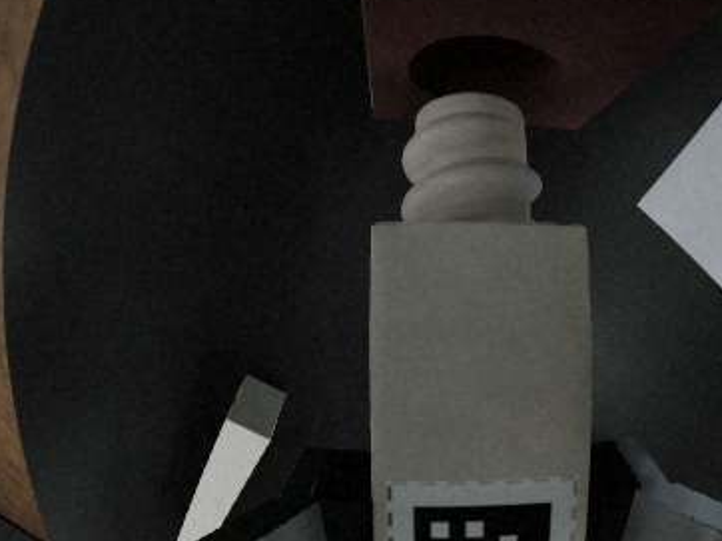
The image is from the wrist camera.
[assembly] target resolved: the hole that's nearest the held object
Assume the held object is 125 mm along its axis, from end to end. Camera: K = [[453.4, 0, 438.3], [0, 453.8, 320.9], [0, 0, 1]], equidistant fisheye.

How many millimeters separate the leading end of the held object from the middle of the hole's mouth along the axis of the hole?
4 mm
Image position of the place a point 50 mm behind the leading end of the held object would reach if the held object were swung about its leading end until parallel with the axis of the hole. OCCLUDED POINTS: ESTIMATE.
(471, 384)
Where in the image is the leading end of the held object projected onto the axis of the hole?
(487, 93)
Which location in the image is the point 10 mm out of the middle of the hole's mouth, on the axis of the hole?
(488, 126)
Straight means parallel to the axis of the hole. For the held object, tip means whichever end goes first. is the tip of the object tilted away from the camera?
yes
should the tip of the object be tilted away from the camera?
no
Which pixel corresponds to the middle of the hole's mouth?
(486, 72)
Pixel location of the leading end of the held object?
(469, 119)
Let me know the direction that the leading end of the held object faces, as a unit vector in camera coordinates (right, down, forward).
[-0.01, -1.00, 0.07]
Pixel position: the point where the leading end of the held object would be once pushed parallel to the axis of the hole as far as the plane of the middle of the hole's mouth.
(469, 100)
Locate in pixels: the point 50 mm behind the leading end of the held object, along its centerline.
(474, 389)
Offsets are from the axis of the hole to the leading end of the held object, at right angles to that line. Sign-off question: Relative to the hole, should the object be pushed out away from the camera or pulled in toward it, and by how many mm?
In toward the camera, 12 mm
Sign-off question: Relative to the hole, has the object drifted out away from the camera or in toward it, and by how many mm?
Out away from the camera, 12 mm
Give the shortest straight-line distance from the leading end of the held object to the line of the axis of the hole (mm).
12 mm
